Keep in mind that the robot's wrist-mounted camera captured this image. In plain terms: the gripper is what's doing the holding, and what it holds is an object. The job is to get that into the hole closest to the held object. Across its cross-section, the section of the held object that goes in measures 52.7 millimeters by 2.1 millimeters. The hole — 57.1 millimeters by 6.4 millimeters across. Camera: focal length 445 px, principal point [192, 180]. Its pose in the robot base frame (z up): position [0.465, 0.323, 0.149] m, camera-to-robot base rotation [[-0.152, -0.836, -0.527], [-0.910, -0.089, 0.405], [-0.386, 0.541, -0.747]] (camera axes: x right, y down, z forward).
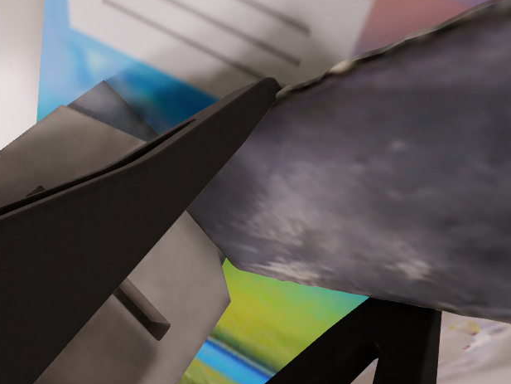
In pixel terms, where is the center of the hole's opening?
[102, 266]
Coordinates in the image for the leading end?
[191, 214]
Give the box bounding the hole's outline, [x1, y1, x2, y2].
[22, 183, 171, 342]
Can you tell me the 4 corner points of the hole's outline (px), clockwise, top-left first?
[22, 199], [40, 183], [171, 325], [158, 342]
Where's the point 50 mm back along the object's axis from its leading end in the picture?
[293, 208]
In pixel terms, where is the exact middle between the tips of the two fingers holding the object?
[342, 199]
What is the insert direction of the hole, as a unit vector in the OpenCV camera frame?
[-0.56, 0.19, 0.80]
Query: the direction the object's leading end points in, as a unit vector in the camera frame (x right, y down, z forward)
[-0.47, 0.09, 0.88]
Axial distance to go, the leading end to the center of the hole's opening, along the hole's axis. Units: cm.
0.11 cm
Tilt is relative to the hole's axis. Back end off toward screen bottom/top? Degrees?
Toward screen bottom, 5°
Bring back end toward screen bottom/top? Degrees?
Toward screen top, 5°
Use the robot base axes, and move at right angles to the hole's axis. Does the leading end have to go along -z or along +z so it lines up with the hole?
+z
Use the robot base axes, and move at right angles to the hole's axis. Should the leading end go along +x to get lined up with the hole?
Yes
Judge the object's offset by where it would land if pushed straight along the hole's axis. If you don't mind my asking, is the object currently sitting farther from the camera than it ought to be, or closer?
farther
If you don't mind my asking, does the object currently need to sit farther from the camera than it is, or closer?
closer
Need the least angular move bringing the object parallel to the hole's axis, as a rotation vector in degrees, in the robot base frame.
[8, 5, 0]
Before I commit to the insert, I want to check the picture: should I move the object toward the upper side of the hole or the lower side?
Move it toward the lower side in the picture.
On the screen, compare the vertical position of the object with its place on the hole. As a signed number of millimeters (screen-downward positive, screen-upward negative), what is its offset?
-10.6 mm
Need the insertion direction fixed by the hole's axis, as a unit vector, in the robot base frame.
[-0.50, 0.82, -0.28]
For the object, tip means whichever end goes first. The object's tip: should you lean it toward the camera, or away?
toward
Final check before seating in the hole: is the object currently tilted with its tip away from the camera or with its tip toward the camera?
It is tilted with its tip 8° away from the camera.
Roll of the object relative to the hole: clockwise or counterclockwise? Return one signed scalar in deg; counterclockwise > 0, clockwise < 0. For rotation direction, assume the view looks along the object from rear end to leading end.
1
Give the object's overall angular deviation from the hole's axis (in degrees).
9°
